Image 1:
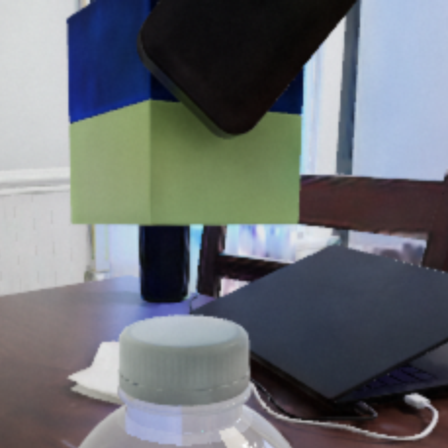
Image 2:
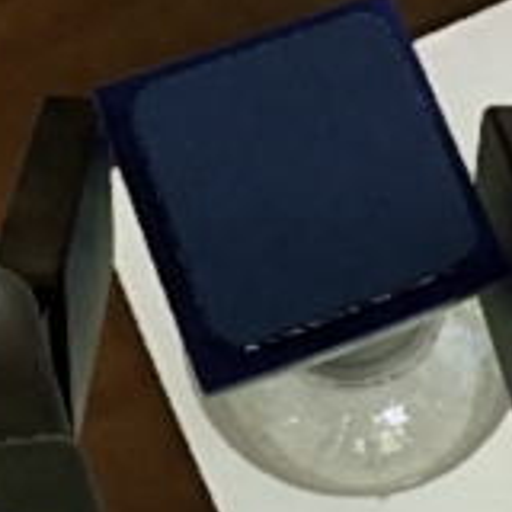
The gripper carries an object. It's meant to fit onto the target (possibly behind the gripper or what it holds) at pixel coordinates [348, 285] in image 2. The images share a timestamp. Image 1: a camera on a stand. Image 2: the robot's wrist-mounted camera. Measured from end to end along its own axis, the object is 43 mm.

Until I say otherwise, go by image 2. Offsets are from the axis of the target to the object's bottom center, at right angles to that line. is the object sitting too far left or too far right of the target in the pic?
too far left
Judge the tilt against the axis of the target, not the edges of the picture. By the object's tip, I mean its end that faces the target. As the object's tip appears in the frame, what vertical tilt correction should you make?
Tip tilted down
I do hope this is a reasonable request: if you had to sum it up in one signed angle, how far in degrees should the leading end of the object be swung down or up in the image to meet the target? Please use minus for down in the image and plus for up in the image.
-2°
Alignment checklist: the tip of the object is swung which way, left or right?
left
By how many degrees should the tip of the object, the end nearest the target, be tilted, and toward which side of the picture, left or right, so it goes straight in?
7° to the right
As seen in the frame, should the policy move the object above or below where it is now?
Below
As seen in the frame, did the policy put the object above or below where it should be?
Above
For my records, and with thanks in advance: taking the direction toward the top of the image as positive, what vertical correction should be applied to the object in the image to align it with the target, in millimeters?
-2.0 mm
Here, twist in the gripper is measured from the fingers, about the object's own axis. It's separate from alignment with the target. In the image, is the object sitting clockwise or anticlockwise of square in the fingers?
anticlockwise
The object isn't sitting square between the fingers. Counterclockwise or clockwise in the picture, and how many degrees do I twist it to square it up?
Clockwise, 21°
